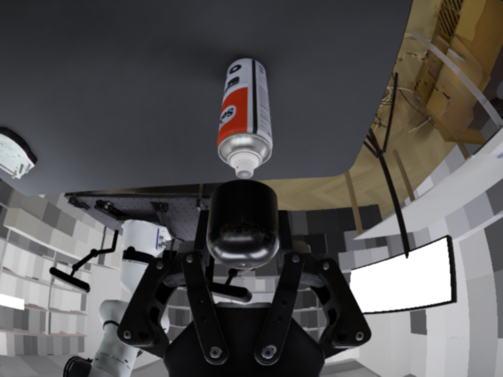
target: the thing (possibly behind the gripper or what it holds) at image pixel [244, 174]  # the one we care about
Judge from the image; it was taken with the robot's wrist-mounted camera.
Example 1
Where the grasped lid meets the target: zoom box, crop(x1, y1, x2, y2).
crop(180, 120, 320, 260)
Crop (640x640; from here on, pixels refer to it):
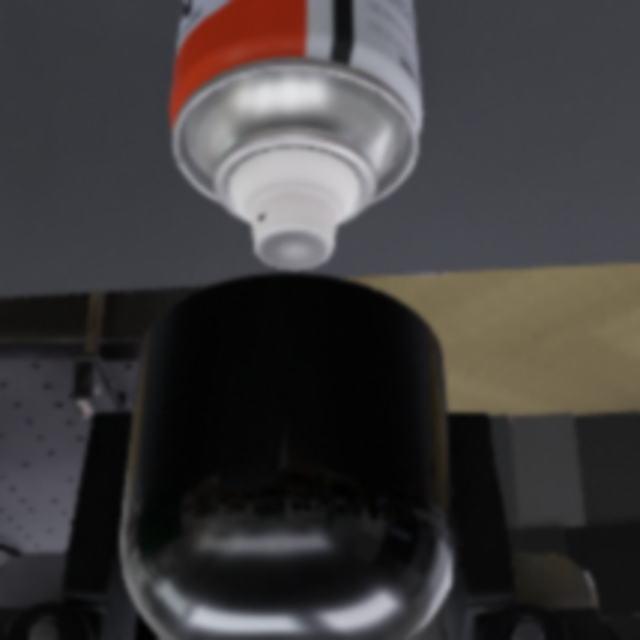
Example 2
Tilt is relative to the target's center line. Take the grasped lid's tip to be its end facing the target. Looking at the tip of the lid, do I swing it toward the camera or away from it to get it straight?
Toward
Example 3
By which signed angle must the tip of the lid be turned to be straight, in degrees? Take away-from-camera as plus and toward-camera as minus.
-9.4°
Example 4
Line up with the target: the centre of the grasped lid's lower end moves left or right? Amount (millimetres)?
right, 0.2 mm
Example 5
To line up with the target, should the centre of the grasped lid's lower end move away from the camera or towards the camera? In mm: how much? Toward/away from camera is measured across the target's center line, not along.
away, 3.7 mm
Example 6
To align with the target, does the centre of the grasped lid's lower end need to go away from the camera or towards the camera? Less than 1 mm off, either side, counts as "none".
away
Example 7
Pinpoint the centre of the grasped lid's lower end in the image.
[290, 371]
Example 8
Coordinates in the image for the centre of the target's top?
[293, 251]
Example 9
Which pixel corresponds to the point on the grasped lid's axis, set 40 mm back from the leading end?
[288, 585]
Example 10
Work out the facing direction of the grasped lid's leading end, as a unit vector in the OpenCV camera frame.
[-0.01, -0.78, 0.62]
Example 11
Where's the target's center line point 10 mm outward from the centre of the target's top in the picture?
[293, 296]
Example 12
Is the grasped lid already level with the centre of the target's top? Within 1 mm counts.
no
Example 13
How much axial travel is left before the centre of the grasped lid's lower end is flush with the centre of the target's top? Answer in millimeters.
27.1 mm
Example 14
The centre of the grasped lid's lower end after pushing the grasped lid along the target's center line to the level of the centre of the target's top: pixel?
[292, 240]
